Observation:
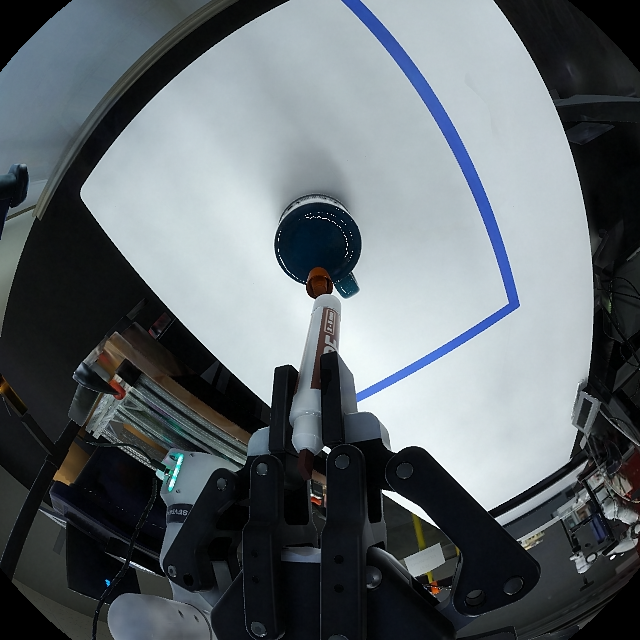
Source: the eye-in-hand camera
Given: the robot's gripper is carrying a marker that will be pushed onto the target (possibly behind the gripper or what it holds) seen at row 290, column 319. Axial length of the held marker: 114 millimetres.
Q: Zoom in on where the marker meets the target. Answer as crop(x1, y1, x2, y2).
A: crop(290, 260, 390, 360)
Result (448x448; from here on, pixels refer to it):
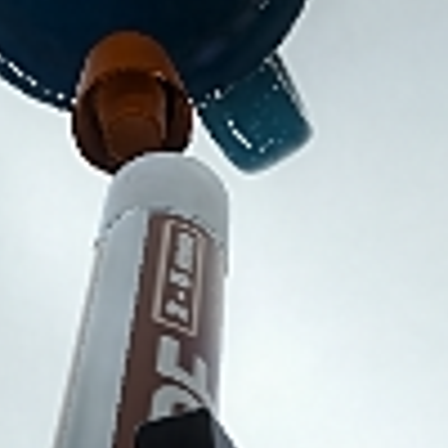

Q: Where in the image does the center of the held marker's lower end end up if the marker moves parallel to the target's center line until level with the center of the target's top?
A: (163,176)

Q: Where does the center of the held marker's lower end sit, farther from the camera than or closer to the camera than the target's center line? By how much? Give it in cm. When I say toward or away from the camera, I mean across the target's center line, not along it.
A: farther, 0.67 cm

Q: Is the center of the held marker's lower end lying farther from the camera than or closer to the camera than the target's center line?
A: farther

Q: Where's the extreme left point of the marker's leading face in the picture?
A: (105,211)

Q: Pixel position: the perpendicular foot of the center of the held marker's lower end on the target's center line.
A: (136,168)

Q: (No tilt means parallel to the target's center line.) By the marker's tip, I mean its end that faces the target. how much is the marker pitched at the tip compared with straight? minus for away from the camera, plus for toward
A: +2°

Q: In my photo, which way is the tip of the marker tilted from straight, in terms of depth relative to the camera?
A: Toward the camera

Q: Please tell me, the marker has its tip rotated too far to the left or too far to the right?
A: Too far to the right.

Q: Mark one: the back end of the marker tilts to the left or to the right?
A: left

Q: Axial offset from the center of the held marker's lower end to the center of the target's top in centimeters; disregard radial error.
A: 1.07 cm

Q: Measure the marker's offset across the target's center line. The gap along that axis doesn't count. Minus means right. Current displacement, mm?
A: -3.6 mm

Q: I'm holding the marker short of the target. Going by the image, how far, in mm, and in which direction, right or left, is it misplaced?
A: 3.6 mm, right

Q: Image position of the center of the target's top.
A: (134,138)

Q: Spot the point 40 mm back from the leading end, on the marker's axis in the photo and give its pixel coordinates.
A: (145,373)

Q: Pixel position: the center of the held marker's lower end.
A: (167,207)
